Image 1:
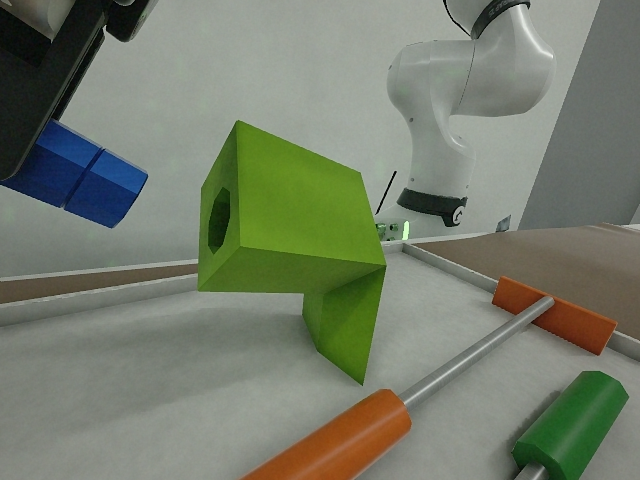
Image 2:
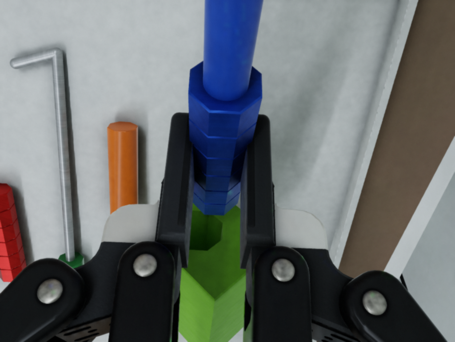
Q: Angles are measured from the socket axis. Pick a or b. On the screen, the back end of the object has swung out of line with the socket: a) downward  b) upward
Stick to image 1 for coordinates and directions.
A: b
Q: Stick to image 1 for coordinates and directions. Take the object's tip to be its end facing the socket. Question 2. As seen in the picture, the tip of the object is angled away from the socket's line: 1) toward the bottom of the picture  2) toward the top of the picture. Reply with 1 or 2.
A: 1
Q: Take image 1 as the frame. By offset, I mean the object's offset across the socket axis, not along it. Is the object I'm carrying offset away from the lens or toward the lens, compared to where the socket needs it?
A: It's offset away from the lens.
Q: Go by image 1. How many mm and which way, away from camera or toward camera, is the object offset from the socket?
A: 4.9 mm away from the camera.
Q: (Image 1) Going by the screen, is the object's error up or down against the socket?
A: The error is up on the screen.
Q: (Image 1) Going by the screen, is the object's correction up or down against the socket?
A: The correction is down on the screen.
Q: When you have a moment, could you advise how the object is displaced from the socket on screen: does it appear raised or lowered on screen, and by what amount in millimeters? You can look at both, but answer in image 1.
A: Raised, 1.2 mm
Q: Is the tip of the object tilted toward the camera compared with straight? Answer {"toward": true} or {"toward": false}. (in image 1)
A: {"toward": false}
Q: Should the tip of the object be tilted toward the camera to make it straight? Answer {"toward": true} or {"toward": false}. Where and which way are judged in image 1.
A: {"toward": true}
